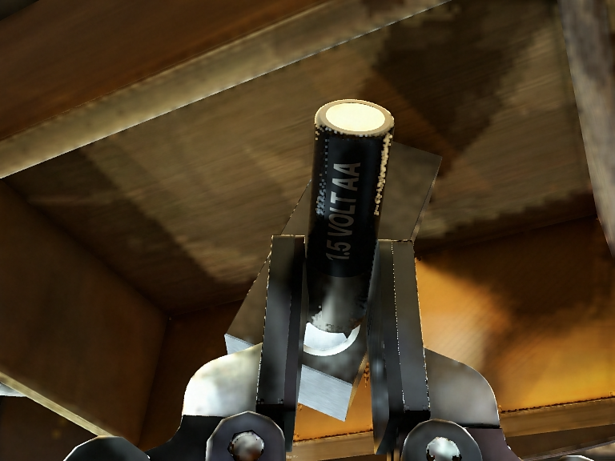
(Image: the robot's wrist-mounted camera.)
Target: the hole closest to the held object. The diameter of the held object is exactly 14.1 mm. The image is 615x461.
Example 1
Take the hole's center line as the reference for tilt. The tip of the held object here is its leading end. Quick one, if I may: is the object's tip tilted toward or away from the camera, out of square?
Toward
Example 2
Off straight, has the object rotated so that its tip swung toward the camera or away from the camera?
Toward the camera
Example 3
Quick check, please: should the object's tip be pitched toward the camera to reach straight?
No
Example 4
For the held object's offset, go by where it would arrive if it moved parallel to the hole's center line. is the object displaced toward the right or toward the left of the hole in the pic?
toward the right
